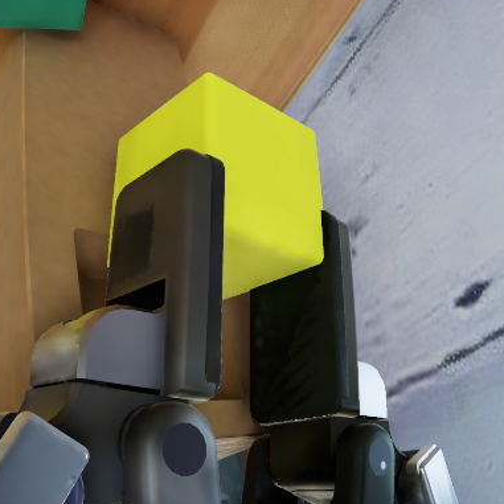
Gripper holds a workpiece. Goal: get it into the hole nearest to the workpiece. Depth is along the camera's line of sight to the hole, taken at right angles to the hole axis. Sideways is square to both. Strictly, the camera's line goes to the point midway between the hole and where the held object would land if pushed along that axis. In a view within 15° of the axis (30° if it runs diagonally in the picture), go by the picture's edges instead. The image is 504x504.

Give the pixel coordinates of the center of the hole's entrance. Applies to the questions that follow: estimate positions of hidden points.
[159, 316]

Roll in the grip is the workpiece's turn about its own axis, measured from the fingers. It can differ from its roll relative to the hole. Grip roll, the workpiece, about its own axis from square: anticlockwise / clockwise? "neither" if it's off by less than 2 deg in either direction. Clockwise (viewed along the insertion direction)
neither

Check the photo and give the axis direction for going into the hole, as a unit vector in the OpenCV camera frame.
[-0.60, 0.58, 0.55]

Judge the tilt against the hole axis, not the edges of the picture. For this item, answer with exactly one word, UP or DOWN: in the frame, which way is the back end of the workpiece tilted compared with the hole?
DOWN

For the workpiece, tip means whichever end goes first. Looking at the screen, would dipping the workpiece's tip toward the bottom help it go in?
Yes

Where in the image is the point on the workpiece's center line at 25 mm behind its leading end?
[254, 176]

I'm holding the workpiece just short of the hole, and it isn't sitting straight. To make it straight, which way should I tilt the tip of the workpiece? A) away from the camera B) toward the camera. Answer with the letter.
B

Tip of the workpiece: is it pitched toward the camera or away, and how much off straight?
Away, 8°

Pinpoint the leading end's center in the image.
[170, 221]

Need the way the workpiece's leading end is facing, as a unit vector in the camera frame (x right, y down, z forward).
[-0.64, 0.38, 0.67]

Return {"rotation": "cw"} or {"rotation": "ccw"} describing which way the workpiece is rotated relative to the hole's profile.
{"rotation": "cw"}

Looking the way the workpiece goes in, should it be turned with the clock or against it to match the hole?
Against it

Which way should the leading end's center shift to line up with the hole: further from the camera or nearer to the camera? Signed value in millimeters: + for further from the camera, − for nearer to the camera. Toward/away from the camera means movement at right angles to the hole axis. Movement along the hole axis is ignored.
-13.8

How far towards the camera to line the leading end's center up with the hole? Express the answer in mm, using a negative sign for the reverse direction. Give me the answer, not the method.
13.8

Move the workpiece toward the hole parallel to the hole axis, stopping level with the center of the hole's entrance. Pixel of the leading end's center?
[152, 237]

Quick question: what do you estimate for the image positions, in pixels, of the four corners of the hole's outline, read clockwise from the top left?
[72, 226], [208, 255], [245, 399], [93, 398]
